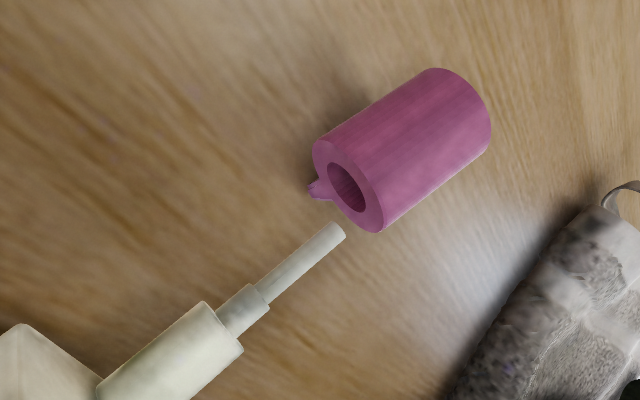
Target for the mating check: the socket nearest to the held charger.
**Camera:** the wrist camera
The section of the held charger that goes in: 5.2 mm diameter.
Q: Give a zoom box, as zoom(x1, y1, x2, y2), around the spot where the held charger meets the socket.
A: zoom(130, 90, 420, 380)
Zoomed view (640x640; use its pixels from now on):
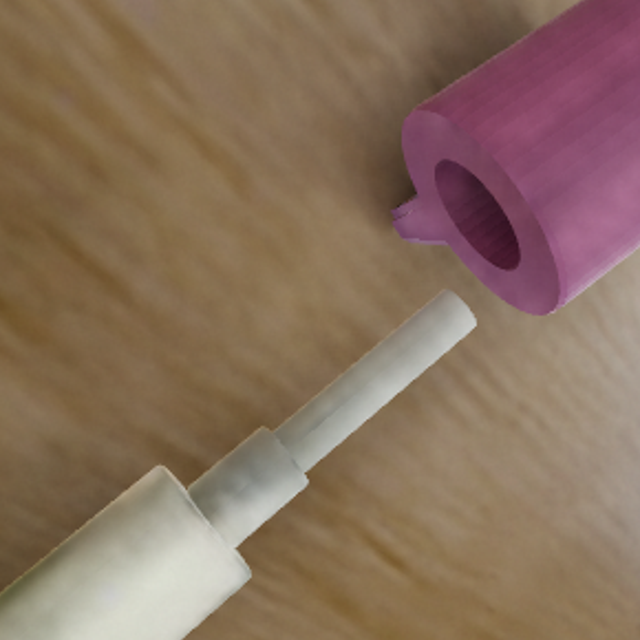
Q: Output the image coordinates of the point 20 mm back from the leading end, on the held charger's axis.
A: (247, 485)
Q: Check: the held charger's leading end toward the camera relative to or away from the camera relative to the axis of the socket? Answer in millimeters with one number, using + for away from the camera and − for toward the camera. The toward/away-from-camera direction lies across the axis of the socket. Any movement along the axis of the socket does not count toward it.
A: -1.0
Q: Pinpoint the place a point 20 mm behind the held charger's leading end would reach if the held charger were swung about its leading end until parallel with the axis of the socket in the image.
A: (237, 472)
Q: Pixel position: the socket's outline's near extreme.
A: (495, 198)
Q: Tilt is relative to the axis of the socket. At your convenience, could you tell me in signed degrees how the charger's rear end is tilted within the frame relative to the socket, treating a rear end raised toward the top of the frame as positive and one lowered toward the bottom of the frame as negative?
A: -3°
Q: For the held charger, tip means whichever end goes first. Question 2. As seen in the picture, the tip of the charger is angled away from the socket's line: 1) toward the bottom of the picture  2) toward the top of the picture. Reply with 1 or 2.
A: 2
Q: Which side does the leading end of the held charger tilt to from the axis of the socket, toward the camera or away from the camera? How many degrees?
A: 1° toward
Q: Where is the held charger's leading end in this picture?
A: (459, 307)
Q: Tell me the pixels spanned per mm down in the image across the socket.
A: 12.7
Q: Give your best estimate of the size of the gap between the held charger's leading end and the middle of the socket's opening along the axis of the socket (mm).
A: 5.8
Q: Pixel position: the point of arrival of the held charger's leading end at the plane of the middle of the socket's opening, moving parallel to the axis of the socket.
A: (517, 264)
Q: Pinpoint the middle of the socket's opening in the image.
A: (476, 215)
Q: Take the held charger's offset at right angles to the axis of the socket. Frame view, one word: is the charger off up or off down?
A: down
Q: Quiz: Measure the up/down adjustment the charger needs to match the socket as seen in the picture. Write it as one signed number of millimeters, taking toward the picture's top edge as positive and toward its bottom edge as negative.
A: +5.0 mm
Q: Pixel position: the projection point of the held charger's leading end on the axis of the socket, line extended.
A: (418, 256)
